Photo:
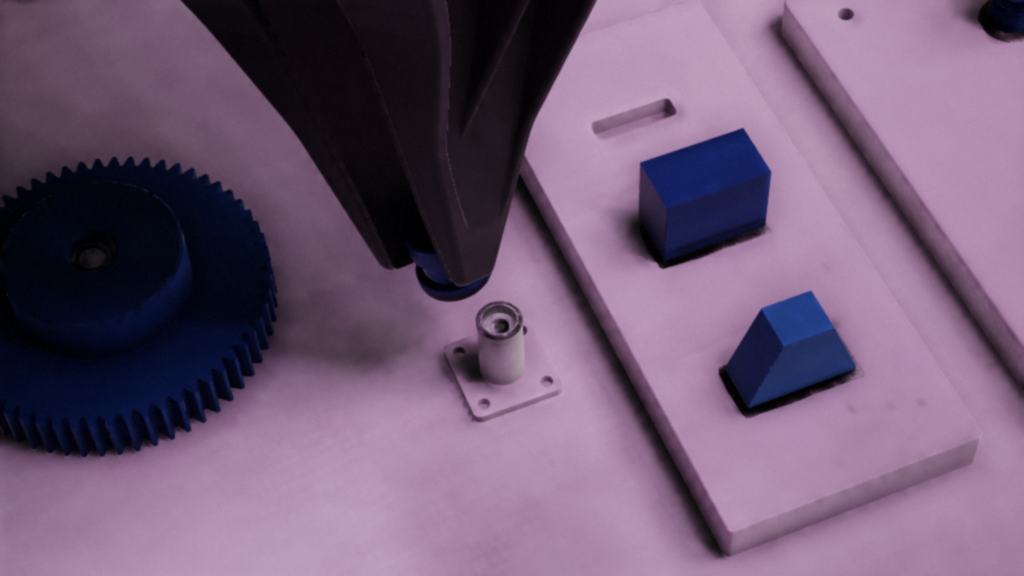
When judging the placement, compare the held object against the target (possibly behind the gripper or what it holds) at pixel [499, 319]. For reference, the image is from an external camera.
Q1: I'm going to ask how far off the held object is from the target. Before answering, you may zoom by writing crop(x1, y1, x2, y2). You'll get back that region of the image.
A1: crop(380, 180, 630, 430)
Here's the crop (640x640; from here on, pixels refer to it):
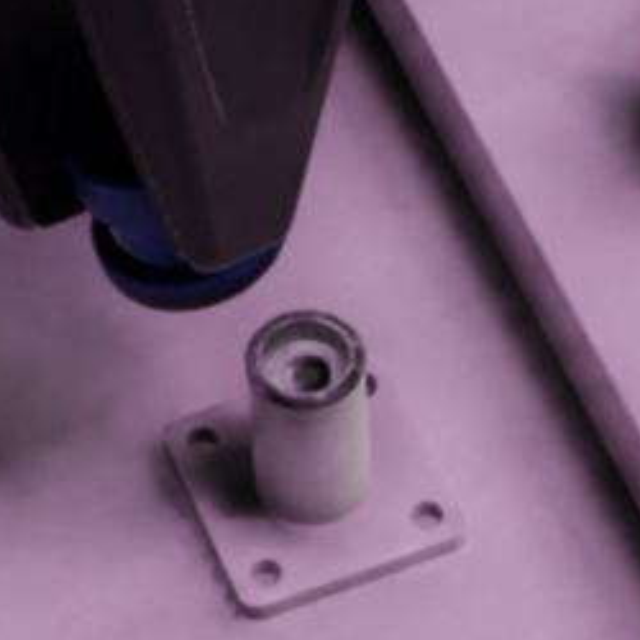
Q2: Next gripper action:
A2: Swing the held object's top 11 deg to the right, pivoting on its lower end. Shift the held object 6.9 mm to the right and 8.2 mm nearer to the camera. Then guide it straight on.
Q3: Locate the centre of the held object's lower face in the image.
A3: [195, 234]
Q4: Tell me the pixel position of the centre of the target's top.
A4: [305, 356]
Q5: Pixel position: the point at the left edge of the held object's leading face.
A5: [100, 253]
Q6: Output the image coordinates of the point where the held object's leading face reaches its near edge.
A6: [201, 313]
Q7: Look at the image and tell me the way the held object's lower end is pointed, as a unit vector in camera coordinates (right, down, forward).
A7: [0.22, 0.57, 0.79]
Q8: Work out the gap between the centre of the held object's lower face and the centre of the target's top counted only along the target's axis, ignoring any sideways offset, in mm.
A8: 4.2
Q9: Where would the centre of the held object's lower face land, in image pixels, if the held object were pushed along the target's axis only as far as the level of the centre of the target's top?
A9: [198, 270]
